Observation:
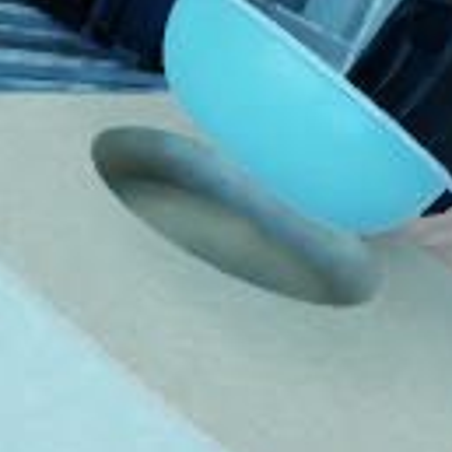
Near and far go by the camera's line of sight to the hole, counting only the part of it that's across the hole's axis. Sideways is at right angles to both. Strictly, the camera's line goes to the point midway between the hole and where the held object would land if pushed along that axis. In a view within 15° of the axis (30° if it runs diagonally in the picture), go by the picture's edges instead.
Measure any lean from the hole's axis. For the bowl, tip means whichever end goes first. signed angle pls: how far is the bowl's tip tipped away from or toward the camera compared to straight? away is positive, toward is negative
-7.7°

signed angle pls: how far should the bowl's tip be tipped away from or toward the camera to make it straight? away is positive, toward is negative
+7.7°

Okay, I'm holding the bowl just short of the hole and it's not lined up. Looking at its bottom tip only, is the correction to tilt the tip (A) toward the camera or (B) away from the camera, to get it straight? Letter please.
B

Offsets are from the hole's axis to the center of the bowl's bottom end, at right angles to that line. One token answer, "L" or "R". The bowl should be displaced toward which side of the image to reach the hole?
R

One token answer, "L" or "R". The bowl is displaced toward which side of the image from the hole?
L

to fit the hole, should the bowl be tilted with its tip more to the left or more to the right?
right

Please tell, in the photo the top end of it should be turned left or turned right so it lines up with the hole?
left
